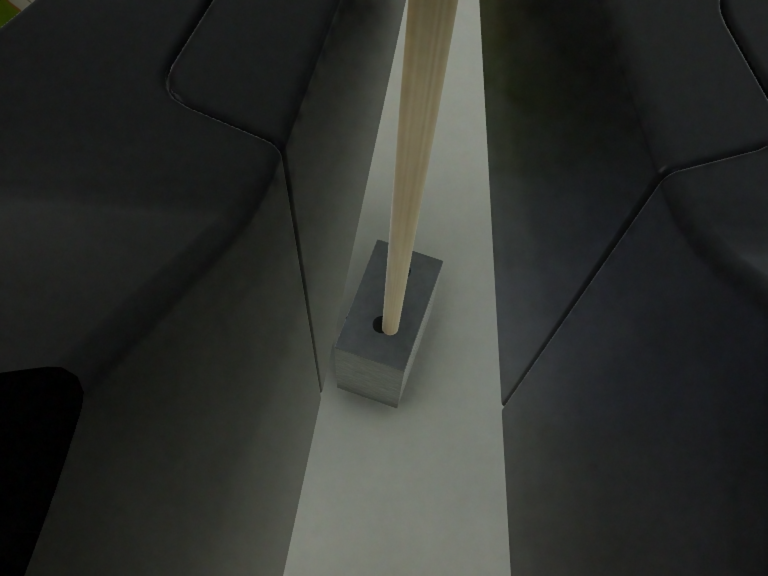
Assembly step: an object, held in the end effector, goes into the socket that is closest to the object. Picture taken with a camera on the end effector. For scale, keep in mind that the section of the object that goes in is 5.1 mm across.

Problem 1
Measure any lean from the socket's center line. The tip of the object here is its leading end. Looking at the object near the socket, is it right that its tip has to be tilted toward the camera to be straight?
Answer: Yes
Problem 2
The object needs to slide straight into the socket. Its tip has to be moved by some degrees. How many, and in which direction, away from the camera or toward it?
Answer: 6 degrees, toward the camera.
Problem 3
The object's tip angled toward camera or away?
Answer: away
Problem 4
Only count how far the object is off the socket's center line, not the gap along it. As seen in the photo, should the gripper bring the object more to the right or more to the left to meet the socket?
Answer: It should bring it more to the left.
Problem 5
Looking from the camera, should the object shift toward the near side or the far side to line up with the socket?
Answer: Far side
